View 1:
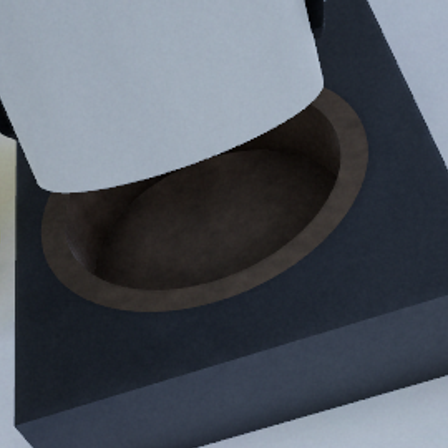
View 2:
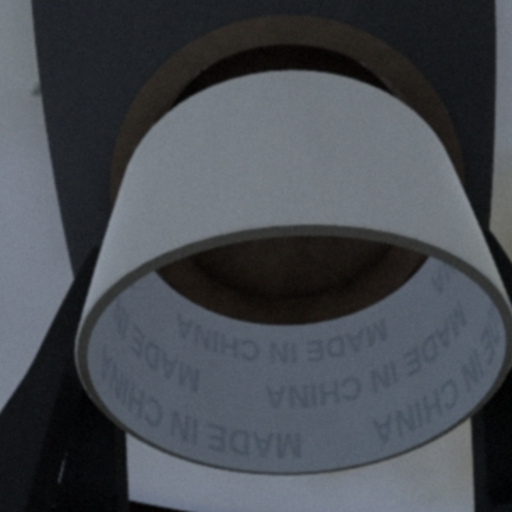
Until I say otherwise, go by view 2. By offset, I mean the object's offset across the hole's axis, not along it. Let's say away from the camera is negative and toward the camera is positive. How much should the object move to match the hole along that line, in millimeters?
+0.6 mm
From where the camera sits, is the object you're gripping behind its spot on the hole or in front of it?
Behind
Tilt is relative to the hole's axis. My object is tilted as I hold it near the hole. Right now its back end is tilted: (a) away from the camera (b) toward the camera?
a
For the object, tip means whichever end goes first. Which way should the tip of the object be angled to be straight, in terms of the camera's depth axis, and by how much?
Away from the camera, 21°
